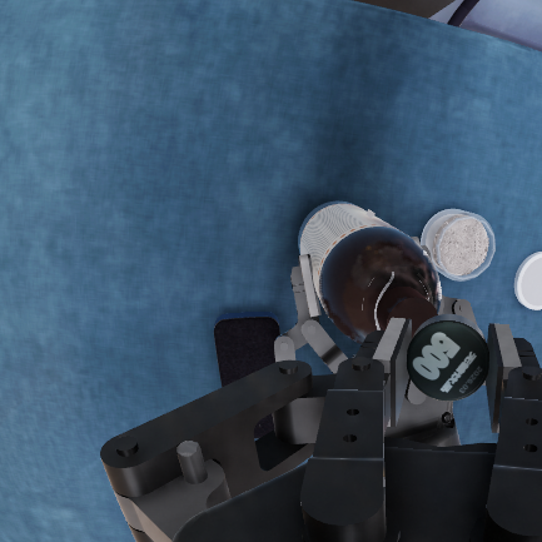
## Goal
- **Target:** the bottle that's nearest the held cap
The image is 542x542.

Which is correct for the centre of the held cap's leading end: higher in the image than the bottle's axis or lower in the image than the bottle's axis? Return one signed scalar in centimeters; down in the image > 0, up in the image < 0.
-0.3

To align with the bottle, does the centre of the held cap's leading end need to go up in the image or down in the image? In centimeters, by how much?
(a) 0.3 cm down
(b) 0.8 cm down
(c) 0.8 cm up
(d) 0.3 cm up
a

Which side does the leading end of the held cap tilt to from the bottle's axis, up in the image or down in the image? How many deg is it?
13° down

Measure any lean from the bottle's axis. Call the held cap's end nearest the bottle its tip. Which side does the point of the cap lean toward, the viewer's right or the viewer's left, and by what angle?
The viewer's right, 24°

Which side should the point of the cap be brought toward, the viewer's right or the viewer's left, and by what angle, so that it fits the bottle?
The viewer's left, 24°

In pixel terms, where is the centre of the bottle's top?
(413, 323)

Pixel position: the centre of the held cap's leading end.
(448, 351)

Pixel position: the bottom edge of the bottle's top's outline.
(414, 348)

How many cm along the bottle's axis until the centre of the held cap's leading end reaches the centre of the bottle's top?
3.7 cm

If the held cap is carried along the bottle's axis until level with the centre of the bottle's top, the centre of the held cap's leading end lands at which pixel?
(413, 317)

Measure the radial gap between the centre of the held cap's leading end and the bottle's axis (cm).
0.3
